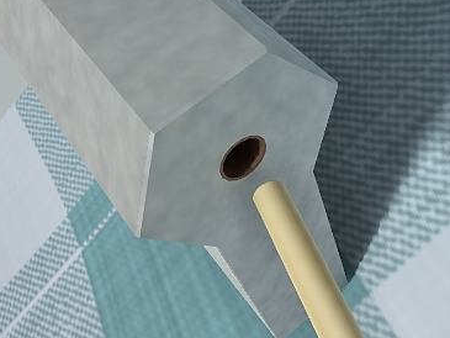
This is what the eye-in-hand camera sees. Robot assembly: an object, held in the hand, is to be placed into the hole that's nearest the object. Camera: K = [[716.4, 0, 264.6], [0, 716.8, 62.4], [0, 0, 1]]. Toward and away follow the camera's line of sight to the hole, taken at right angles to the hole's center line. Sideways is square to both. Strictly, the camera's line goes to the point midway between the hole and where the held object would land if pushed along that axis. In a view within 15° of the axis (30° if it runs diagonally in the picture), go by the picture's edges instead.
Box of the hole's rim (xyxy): [222, 138, 263, 178]
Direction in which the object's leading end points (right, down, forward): [-0.38, -0.64, 0.67]

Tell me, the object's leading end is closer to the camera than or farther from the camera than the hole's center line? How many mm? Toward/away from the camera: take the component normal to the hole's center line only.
5.5 mm farther

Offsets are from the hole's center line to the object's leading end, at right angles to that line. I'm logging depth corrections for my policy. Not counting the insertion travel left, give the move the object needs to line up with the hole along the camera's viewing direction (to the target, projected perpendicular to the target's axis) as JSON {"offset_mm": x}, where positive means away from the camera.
{"offset_mm": -5.5}
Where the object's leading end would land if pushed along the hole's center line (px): (255, 177)
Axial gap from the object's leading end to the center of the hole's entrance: 3.0 mm
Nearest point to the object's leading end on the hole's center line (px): (255, 171)
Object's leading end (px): (267, 190)
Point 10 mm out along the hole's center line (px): (286, 204)
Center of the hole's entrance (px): (243, 158)

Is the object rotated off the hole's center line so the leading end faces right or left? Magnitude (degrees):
14° right
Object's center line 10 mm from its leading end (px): (296, 247)
